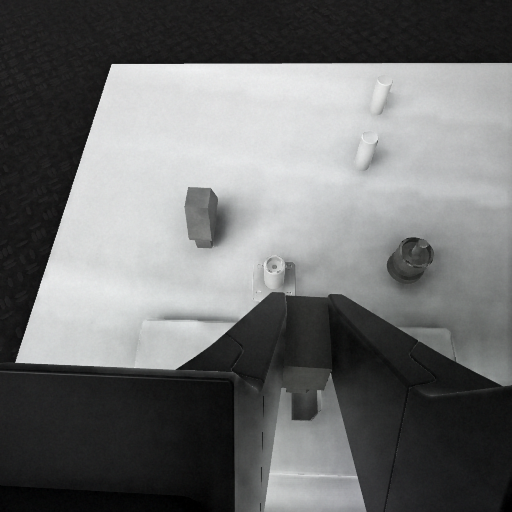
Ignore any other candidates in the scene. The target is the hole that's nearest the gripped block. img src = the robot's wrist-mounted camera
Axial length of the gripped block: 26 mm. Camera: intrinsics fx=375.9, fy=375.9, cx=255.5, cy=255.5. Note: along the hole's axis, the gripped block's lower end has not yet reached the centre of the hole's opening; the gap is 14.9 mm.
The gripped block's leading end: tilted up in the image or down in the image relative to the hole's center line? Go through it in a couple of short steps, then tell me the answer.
Leading end at (299, 367)
20 mm back along its center line: (305, 339)
If it were straight, that would be at (304, 353)
The difference has a component of 14.0 px up in the image
At about 3.63 px/mm, that's 14.0 / 3.63 = 3.9 mm
Its back end leans asin(3.9 / 20) = 11° that way, so its leading end points down in the image
So: Down

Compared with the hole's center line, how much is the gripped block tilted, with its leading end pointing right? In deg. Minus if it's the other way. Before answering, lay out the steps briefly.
Leading end at (299, 367)
20 mm back along its center line: (305, 339)
If it were straight, that would be at (304, 353)
The difference has a component of 1.5 px right
At about 3.63 px/mm, that's 1.5 / 3.63 = 0.4 mm
Its back end leans asin(0.4 / 20) = 1° that way, so its leading end points left
So: -1

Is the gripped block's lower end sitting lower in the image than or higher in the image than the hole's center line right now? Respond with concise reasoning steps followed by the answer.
Leading end at (299, 367), hole at (306, 391)
Gap along the axis ≈ 14.9 mm
Pushed straight in, it lands at (296, 375)
Its miss has a component of 16.4 px up in the image
Scale that way ≈ 2.96 px/mm
Offset = 16.4 / 2.96 = 5.5 mm
So: Higher
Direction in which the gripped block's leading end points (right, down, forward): [0.01, 0.62, 0.79]
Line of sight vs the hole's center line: 9 deg
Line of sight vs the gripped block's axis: 22 deg
